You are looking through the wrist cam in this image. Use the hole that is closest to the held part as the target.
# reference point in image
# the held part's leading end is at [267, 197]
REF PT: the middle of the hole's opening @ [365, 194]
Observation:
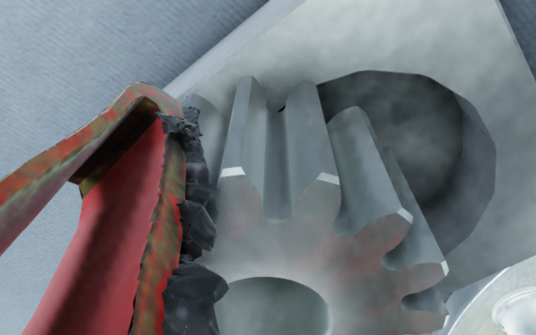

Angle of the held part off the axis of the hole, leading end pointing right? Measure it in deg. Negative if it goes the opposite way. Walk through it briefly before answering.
Leading end at [267, 197]
20 mm back along its center line: [265, 288]
If it were straight, that would be at [262, 285]
The difference has a component of 3.0 px right
At about 7.8 px/mm, that's 3.0 / 7.8 = 0.4 mm
Its tail end leans asin(0.4 / 20) = 1° that way, so its leading end points left
Final answer: -1
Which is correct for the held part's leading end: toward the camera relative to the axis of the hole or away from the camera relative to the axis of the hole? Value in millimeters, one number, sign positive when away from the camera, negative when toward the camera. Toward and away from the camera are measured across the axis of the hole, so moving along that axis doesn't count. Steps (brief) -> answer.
Leading end at [267, 197], hole at [365, 194]
Gap along the axis ≈ 4.7 mm
Pushed straight in, it lands at [268, 182]
Its miss has a component of 23.4 px toward the camera
Scale that way ≈ 4.73 px/mm
Offset = 23.4 / 4.73 = 4.9 mm
Final answer: -4.9
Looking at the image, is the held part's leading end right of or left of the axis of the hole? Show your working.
Leading end at [267, 197], hole at [365, 194]
Gap along the axis ≈ 4.7 mm
Pushed straight in, it lands at [268, 182]
Its miss has a component of 95.0 px left
Scale that way ≈ 5.65 px/mm
Offset = 95.0 / 5.65 = 16.8 mm
Final answer: Left
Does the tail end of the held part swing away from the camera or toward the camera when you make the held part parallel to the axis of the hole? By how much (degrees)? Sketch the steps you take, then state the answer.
If it were straight, the held part would be seen about 34° from end-on
It's seen about 35° from end-on
Its tail end leans 35 - 34 = 1° away from the camera, so its leading end points toward the camera
Final answer: Toward, 1°
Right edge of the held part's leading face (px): [396, 180]
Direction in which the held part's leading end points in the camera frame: [0.00, -0.55, 0.84]
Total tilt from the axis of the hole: 2°
